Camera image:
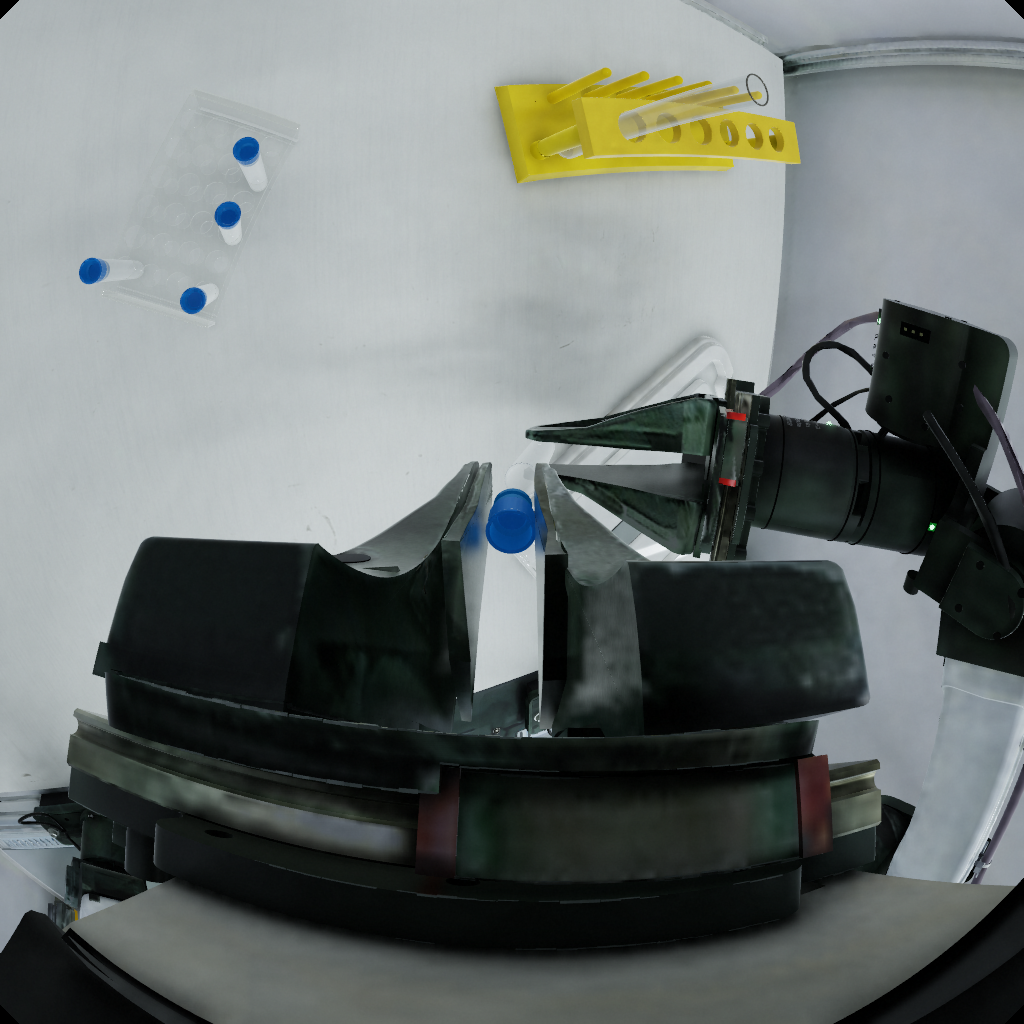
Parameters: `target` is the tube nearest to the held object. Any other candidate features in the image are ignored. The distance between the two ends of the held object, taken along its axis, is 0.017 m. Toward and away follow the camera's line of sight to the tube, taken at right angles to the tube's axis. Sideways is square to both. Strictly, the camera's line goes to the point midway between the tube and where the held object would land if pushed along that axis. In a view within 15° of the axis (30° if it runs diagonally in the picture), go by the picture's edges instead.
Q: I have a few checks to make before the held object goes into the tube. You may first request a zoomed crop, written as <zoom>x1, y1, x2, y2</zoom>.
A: <zoom>470, 440, 580, 550</zoom>
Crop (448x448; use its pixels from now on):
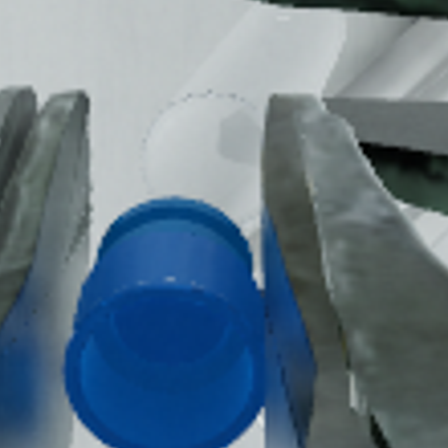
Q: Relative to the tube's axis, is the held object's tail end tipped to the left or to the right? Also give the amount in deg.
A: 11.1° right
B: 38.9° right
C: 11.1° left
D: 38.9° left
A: A
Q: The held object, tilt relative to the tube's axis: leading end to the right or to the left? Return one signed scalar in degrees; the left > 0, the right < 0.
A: +11.1
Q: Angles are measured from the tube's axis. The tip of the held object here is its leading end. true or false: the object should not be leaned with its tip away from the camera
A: false
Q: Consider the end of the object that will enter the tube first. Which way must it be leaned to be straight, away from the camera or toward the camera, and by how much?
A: Away from the camera, 5.1°
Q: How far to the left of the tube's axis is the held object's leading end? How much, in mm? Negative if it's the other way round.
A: -1.4
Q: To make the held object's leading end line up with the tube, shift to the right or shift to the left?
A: Left
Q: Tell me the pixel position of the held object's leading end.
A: (175, 259)
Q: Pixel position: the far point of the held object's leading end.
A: (136, 319)
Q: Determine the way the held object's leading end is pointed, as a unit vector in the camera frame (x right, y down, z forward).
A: [0.04, -0.45, 0.89]
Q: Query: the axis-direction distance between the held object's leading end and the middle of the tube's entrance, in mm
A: 29.0
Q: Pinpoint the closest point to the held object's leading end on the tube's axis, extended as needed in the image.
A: (152, 257)
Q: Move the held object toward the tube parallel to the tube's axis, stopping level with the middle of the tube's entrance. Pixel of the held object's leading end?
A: (230, 165)
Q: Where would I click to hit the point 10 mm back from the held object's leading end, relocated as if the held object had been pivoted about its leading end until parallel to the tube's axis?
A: (150, 301)
